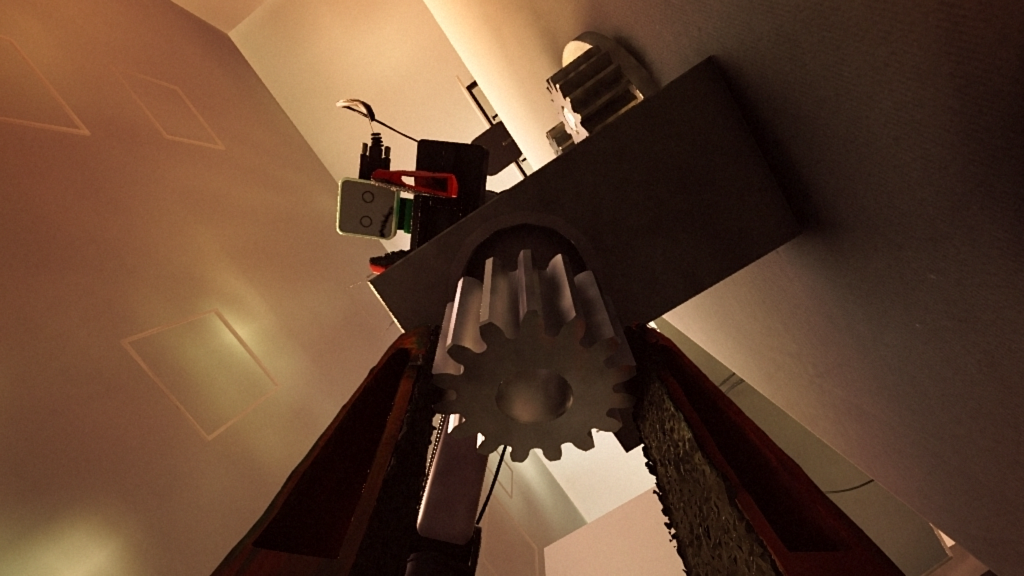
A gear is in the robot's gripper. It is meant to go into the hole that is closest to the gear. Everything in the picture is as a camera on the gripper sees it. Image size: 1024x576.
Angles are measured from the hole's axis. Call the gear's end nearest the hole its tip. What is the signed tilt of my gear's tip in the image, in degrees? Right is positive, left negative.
-2°
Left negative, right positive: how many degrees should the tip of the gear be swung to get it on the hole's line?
2°
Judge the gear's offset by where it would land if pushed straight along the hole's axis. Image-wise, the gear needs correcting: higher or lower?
Higher
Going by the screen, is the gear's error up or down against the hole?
The error is down on the screen.
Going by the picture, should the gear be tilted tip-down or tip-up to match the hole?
tip-down
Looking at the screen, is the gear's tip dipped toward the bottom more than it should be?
No
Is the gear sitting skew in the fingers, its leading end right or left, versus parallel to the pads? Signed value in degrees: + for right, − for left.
1
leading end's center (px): (529, 323)
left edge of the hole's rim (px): (459, 290)
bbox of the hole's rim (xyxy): [460, 223, 592, 353]
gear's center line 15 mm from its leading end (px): (531, 363)
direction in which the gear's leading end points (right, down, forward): [-0.01, -0.52, 0.86]
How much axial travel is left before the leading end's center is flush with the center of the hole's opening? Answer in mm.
Hard to tell when looking along the axis: roughly 28 to 44 mm. A look from the side would settle it.
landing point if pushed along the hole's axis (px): (527, 292)
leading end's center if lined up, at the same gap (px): (527, 321)
